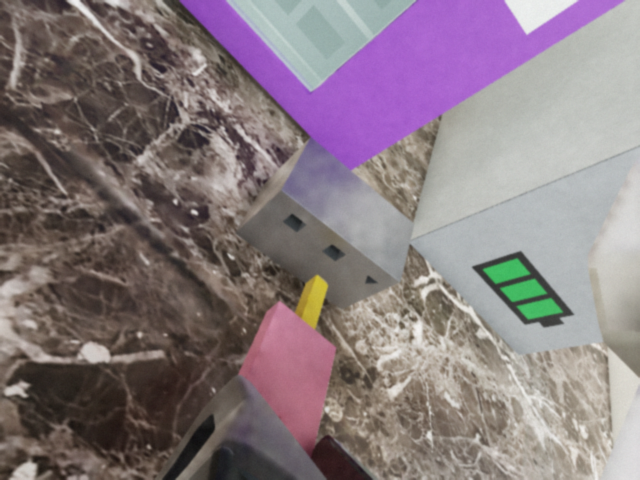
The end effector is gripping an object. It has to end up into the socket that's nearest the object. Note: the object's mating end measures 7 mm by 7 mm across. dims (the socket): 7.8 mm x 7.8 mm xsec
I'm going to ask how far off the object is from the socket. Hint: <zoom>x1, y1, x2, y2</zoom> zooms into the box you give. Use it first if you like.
<zoom>220, 210, 380, 370</zoom>
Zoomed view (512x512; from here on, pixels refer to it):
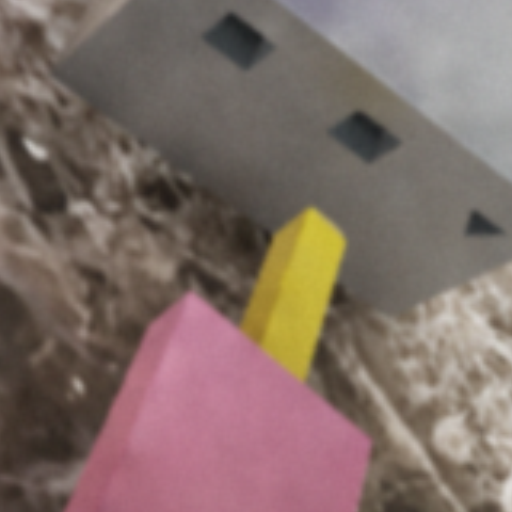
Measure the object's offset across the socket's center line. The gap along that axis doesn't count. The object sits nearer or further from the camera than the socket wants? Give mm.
Further, 5.3 mm.
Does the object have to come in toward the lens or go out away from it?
in
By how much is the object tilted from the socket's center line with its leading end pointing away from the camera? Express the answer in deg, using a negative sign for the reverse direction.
19
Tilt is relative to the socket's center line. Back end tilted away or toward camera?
toward
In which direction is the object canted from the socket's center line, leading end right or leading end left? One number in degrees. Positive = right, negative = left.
-2
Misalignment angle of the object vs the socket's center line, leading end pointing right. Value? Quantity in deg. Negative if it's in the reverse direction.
-2
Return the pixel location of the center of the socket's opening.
(364, 137)
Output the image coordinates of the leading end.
(314, 226)
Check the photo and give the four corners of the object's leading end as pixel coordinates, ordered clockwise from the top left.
(283, 224), (312, 200), (344, 228), (315, 251)
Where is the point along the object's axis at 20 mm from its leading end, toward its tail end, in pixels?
(282, 321)
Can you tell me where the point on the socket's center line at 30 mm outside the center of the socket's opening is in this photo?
(294, 317)
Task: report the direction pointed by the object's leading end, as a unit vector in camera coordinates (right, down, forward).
[0.19, -0.50, 0.85]
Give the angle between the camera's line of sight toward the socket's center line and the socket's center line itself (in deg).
52
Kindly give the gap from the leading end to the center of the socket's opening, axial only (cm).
1.29
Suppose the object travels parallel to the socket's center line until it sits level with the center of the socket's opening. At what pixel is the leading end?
(342, 154)
